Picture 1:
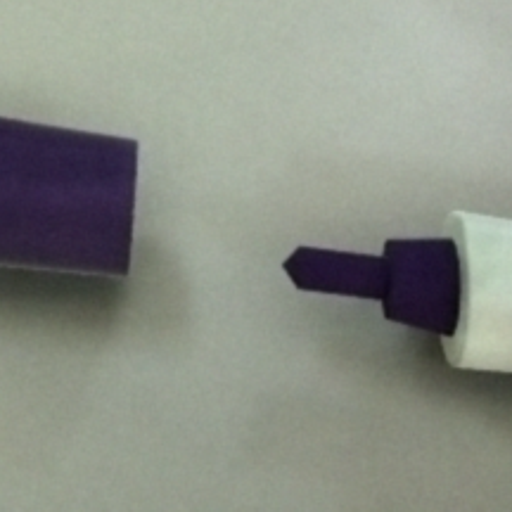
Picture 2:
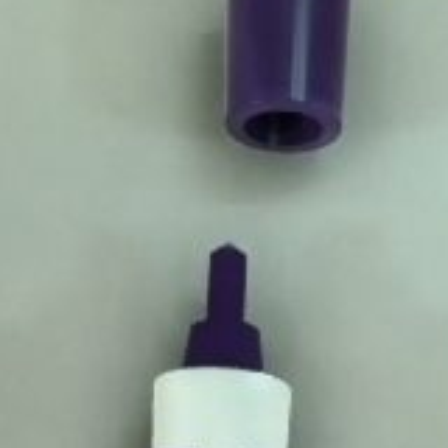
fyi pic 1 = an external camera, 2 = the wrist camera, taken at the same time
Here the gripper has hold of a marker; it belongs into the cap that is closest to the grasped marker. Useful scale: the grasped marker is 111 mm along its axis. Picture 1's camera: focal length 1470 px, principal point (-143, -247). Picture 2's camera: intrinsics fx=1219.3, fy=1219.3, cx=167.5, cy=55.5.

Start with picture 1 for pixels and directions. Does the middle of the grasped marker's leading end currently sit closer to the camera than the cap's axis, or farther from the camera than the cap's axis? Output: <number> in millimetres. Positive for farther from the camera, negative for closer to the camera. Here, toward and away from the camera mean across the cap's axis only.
-5
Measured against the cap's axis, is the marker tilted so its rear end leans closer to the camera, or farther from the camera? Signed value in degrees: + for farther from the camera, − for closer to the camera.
1
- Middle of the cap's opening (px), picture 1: (134, 208)
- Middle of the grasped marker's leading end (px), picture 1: (280, 265)
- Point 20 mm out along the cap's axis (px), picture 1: (301, 230)
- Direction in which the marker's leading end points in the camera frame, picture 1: [-0.98, -0.07, 0.19]
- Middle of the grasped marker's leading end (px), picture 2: (228, 241)
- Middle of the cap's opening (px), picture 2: (283, 129)
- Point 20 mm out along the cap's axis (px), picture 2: (277, 265)
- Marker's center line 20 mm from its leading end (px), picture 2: (221, 392)
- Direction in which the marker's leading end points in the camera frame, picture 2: [0.07, -0.87, 0.49]
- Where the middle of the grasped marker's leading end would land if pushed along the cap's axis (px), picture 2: (236, 124)
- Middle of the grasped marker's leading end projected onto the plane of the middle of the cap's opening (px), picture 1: (131, 244)
